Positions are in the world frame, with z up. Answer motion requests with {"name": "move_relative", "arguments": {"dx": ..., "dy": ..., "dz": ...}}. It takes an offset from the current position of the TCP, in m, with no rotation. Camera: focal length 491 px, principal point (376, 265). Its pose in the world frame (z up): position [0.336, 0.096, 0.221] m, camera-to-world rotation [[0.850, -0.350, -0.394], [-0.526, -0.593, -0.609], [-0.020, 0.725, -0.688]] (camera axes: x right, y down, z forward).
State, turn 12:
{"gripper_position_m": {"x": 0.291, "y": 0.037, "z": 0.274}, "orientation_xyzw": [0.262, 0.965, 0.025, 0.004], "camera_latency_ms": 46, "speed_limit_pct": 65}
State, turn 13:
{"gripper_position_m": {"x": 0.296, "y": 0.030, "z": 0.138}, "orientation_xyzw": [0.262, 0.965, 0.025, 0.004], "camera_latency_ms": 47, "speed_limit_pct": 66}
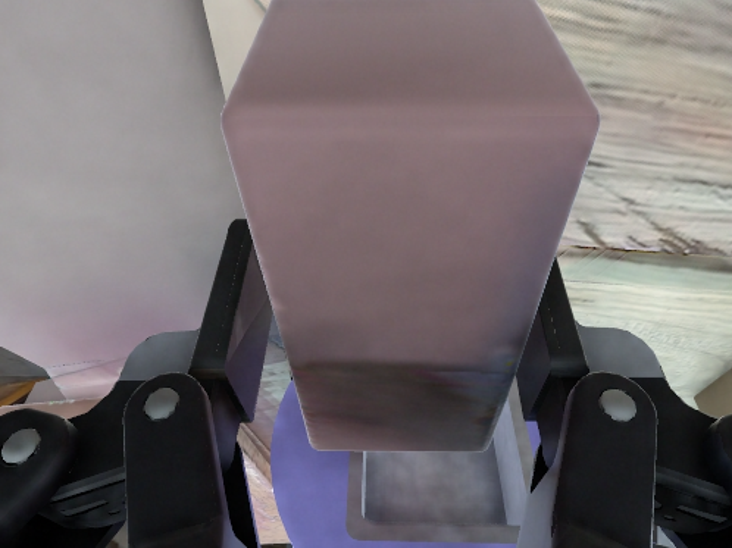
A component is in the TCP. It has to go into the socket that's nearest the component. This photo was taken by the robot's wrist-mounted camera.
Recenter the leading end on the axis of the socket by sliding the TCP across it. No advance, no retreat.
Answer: {"name": "move_relative", "arguments": {"dx": 0.012, "dy": -0.007, "dz": 0.008}}
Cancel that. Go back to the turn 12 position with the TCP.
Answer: {"name": "move_relative", "arguments": {"dx": -0.005, "dy": 0.007, "dz": 0.136}}
